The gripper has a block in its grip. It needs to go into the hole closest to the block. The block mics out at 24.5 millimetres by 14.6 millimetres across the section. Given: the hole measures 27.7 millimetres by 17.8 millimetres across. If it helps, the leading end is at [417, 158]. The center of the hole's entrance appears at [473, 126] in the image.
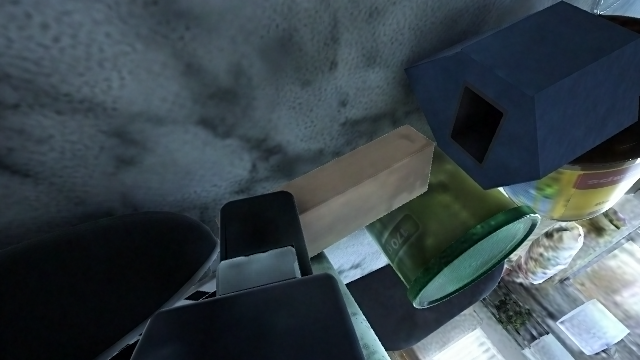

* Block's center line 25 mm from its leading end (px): [364, 186]
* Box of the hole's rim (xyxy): [450, 85, 503, 164]
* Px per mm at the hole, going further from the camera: 1.7
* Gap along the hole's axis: 23.3 mm
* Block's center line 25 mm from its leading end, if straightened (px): [362, 188]
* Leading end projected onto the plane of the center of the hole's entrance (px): [465, 132]
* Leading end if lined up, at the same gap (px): [423, 153]
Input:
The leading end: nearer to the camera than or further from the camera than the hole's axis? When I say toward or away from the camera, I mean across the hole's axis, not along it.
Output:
Further
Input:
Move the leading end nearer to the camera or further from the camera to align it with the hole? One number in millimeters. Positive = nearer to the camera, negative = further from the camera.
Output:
5.6
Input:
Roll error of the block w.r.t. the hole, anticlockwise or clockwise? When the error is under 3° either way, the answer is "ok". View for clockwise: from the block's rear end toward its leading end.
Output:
Anticlockwise
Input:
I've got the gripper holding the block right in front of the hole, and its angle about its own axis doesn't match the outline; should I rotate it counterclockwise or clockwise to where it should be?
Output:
Rotate it 8° clockwise.
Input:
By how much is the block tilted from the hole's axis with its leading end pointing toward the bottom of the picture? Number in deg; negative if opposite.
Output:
0
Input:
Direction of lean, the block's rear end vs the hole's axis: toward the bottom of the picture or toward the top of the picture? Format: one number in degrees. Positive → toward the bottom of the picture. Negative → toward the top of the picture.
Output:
0
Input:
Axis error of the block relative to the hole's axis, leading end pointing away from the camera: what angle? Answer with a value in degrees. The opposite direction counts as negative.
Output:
5
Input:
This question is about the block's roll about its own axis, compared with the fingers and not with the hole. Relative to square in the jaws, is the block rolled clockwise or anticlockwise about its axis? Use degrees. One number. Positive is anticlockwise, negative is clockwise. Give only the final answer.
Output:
-1
